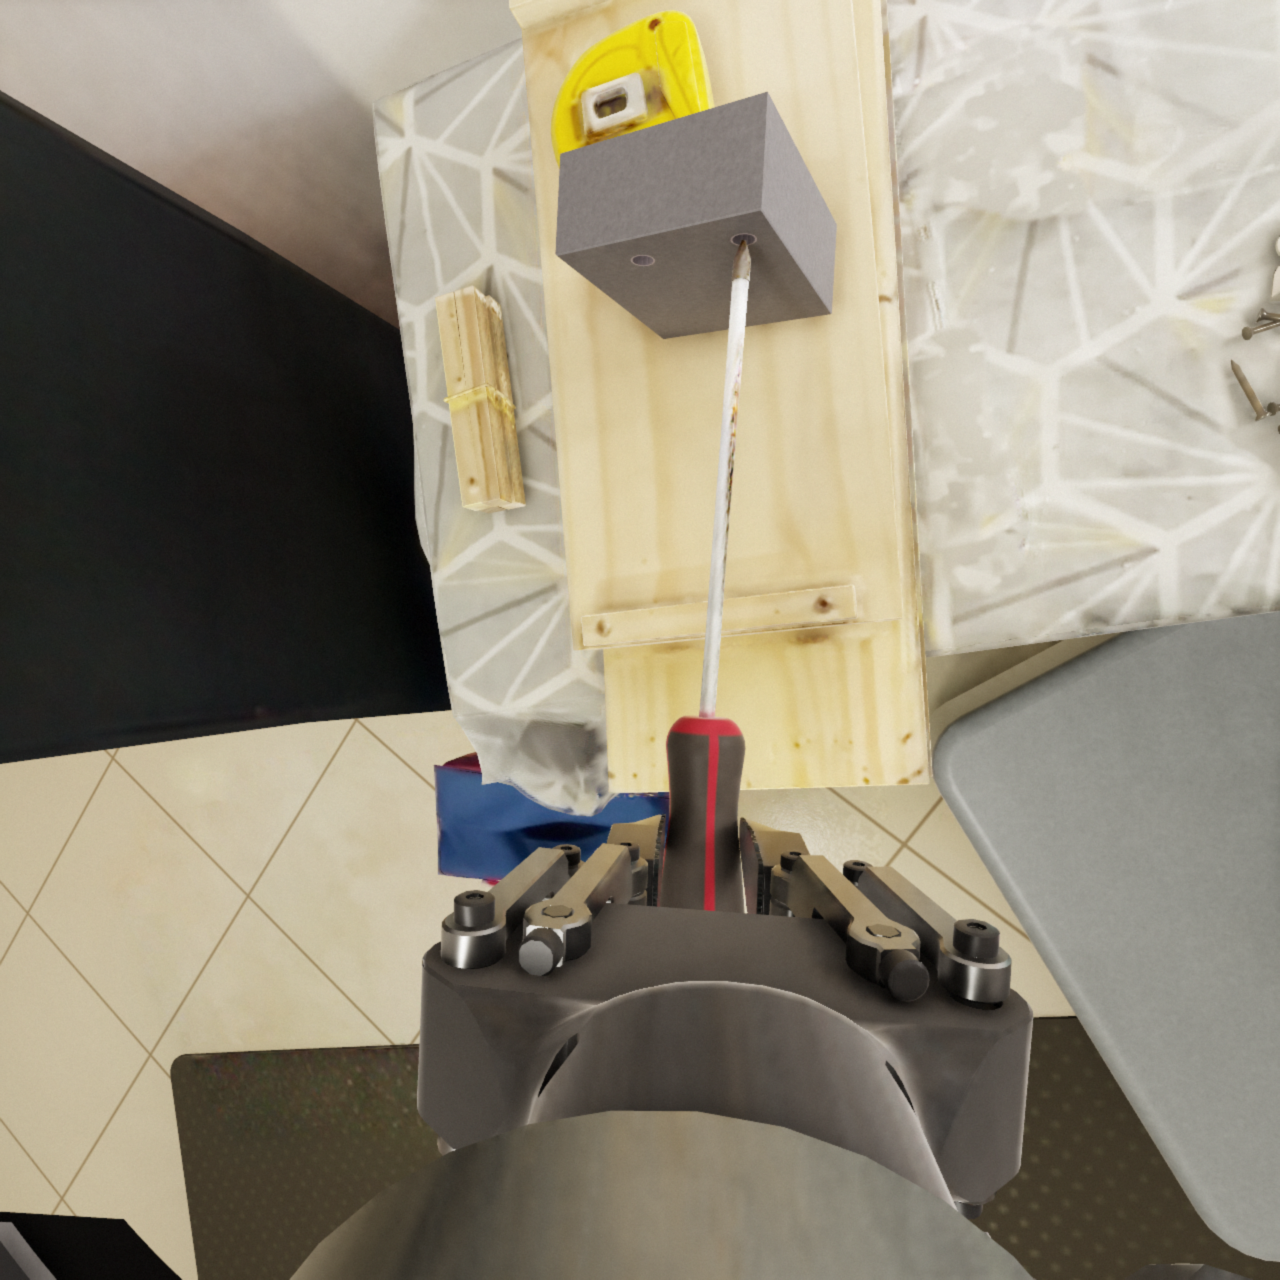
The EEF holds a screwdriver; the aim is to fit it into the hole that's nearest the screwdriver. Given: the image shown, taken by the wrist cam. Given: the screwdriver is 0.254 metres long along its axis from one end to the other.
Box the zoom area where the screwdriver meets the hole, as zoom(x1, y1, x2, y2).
zoom(670, 220, 790, 340)
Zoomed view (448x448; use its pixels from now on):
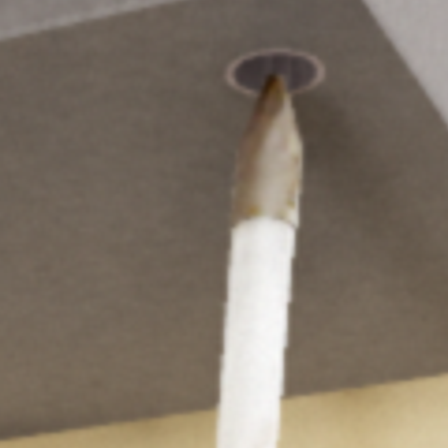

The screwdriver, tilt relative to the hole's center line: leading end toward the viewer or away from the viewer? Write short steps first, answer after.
If it were straight, the screwdriver would be seen about 63° from end-on
It's seen about 61° from end-on
Its back end leans 63 - 61 = 2° toward the viewer, so its leading end points away from the viewer
So: away
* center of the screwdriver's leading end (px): (274, 78)
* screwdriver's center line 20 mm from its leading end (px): (261, 321)
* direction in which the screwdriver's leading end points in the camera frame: [0.05, -1.00, 0.03]

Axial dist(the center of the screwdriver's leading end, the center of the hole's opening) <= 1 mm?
yes
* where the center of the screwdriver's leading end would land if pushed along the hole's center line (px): (274, 70)
